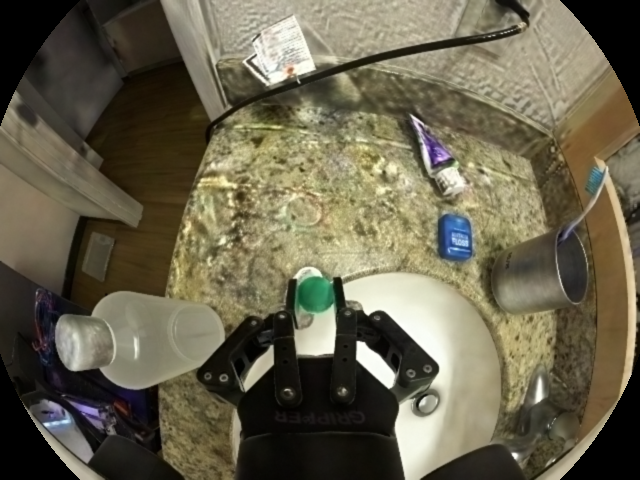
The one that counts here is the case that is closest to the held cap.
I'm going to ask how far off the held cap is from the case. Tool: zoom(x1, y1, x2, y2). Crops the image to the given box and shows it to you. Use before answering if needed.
zoom(240, 230, 360, 350)
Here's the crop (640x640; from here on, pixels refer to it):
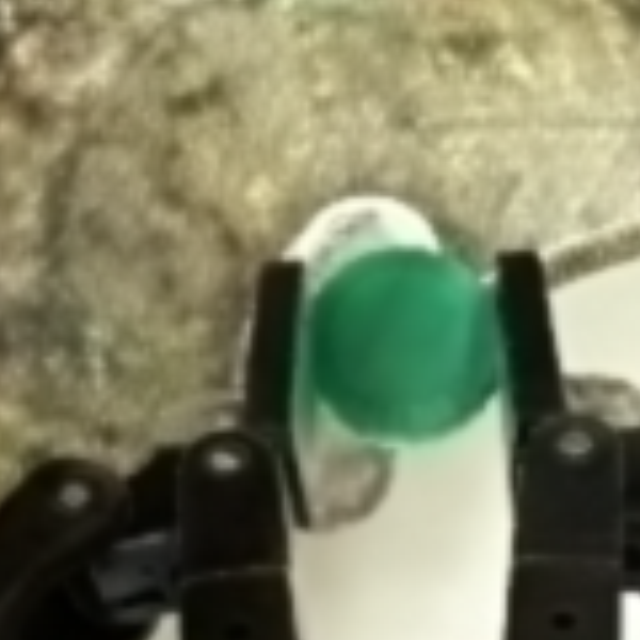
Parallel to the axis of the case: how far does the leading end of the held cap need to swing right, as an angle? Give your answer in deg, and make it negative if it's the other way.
-1
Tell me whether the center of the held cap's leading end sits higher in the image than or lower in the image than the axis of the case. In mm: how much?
Lower, 15 mm
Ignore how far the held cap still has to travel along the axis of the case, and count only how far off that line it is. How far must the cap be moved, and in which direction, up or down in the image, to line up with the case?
15 mm up
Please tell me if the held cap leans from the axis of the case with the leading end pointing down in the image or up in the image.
Down
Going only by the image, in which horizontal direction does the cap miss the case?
Rightward
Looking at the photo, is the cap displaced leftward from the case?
No
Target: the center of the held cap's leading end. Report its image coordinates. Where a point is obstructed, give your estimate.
[403, 351]
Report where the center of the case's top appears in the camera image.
[368, 271]
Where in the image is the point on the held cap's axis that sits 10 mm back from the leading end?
[403, 337]
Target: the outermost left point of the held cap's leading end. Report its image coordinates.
[302, 350]
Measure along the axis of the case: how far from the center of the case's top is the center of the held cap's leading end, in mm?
Hard to tell when looking along the axis: about 3 to 26 mm. A look from the side would settle it.
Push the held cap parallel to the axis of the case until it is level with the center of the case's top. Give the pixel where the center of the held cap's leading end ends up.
[402, 358]
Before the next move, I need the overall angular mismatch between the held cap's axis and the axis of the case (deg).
8 degrees
